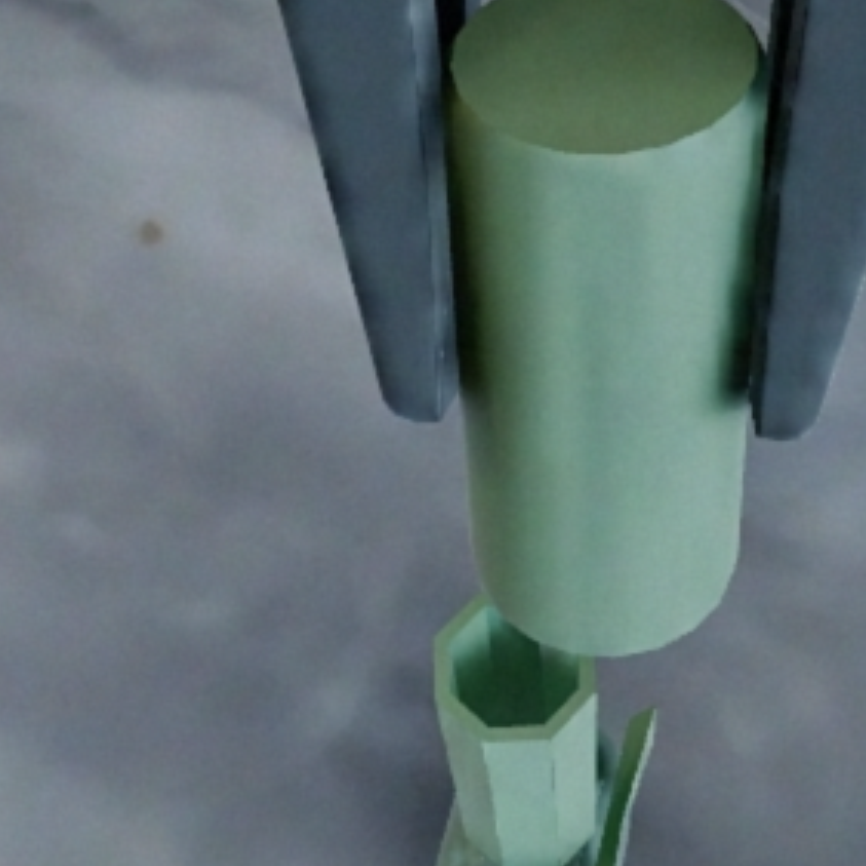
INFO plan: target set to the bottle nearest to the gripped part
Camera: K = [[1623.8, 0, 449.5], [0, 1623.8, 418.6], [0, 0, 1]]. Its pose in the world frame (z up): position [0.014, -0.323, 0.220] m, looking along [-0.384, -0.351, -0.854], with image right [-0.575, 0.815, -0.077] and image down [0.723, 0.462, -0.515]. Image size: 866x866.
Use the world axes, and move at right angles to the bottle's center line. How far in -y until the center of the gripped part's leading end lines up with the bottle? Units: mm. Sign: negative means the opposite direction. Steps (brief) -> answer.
Move right ≈ -8.1 mm, along [-0.59, 0.81, 0.00]
Move away from the camera ≈ 1.7 mm, along [-0.81, -0.59, 0.00]
y: -8.1 × 0.81 + 1.7 × -0.59 = -7.6 mm
Final answer: 7.6
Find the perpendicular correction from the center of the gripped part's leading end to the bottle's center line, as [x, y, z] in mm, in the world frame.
[3.4, -7.5, 0.0]
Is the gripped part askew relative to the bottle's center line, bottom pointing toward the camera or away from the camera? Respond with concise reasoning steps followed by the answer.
If it were straight, the gripped part would be seen about 27° from end-on
It's seen about 36° from end-on
Its top leans 36 - 27 = 9° away from the camera, so its bottom points toward the camera
Final answer: toward
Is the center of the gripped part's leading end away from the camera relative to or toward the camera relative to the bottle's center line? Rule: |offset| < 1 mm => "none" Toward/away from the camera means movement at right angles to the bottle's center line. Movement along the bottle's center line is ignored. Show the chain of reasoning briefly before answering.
Bottom at (603, 545), bottle at (514, 664)
Gap along the axis ≈ 27.2 mm
Pushed straight on, it lands at (602, 677)
Its miss has a component of 17.1 px toward the camera
Scale that way ≈ 10.09 px/mm
Offset = 17.1 / 10.09 = 1.7 mm
Final answer: toward
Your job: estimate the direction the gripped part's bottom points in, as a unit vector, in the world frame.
[0.13, 0.09, -0.99]
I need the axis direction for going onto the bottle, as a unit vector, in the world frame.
[0.00, 0.00, -1.00]
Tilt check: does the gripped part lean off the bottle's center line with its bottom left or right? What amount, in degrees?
0°
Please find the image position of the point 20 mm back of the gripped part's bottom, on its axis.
(603, 374)
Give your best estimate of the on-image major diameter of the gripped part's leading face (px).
263
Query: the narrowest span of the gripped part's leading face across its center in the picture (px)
212
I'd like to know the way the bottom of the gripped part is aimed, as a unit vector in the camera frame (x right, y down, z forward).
[0.07, 0.65, 0.76]
